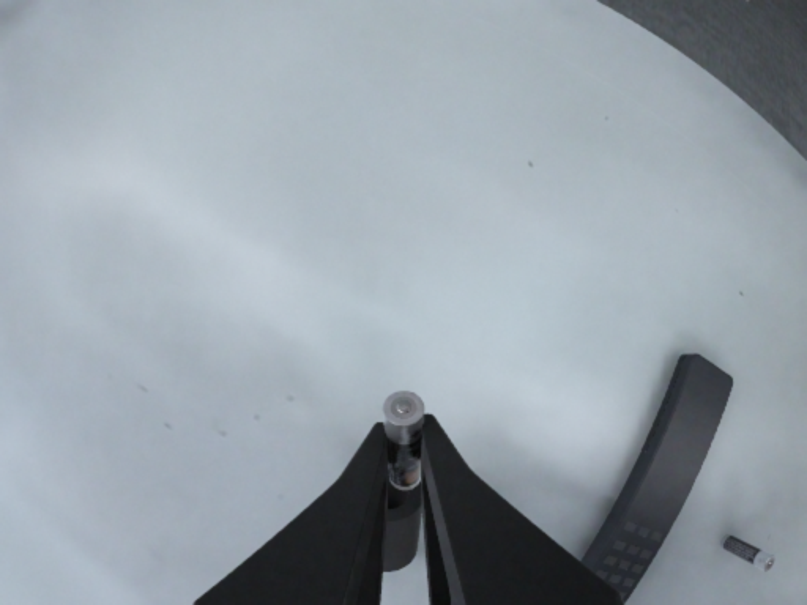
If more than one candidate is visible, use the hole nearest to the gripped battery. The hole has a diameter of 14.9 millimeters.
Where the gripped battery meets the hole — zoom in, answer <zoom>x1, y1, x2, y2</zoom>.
<zoom>310, 360, 490, 540</zoom>
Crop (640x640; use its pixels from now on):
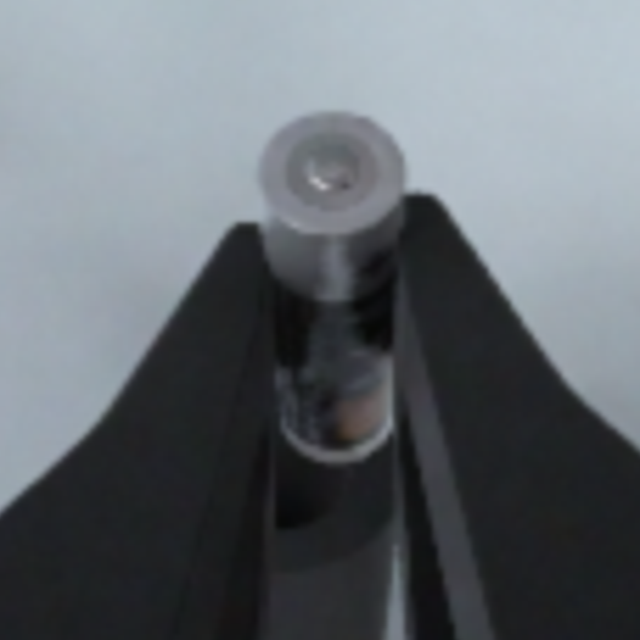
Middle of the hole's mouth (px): x=272, y=468
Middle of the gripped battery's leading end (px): x=336, y=416
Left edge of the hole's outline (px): x=194, y=464
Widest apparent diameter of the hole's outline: 156 px
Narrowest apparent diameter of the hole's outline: 118 px
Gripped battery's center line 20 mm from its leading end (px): x=334, y=321
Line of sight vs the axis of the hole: 37°
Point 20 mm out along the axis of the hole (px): x=275, y=332
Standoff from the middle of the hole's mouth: 8 mm
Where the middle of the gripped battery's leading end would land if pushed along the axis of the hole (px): x=333, y=468
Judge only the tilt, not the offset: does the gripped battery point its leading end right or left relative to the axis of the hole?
Right
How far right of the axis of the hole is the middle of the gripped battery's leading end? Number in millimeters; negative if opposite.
6
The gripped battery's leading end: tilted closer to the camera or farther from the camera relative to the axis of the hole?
Farther
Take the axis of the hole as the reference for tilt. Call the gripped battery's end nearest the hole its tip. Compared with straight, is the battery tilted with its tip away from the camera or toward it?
It's tilted with its tip away from the camera.
